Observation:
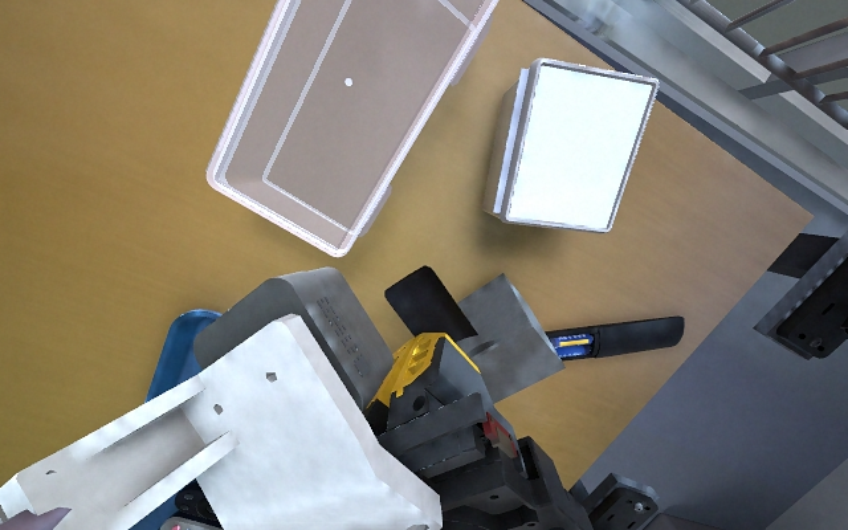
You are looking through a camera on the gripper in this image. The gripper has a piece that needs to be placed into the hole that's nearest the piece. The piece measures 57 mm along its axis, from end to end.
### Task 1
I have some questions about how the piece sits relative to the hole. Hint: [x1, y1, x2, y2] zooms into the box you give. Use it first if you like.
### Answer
[380, 250, 540, 410]
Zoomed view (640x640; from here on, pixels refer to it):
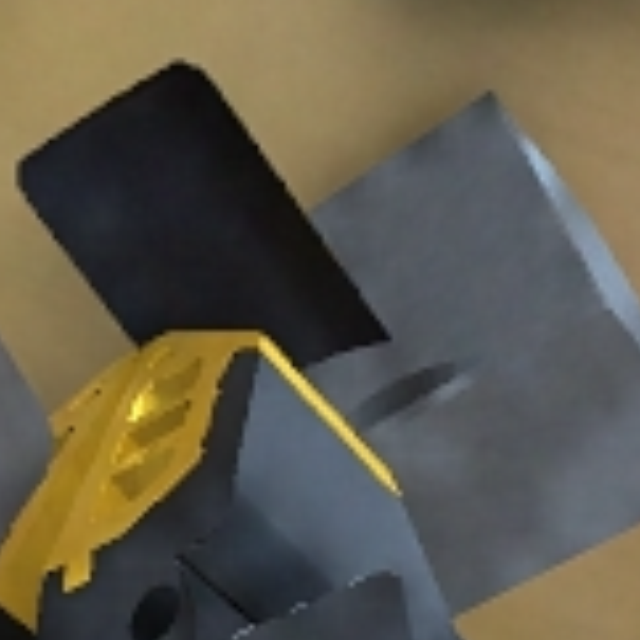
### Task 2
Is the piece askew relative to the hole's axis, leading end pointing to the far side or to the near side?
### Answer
Near side
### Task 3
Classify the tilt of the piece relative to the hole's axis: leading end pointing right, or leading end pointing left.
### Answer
Left
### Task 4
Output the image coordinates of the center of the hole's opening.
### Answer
x=386, y=402
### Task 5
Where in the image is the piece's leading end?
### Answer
x=296, y=380
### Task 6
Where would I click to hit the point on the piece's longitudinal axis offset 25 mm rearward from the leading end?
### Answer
x=211, y=264
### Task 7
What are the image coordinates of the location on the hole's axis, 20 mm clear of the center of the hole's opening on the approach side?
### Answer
x=316, y=325
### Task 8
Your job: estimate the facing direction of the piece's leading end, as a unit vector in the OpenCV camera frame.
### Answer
[0.57, 0.80, 0.18]
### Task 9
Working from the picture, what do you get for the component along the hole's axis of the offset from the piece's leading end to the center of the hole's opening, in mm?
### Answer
15.1
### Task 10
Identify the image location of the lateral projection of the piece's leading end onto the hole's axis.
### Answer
x=333, y=345
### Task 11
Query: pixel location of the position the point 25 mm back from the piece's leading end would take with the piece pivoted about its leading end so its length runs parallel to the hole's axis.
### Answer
x=201, y=280
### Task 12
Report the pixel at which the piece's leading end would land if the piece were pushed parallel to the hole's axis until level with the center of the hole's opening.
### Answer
x=349, y=437
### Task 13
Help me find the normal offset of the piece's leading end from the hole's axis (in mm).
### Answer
8.6
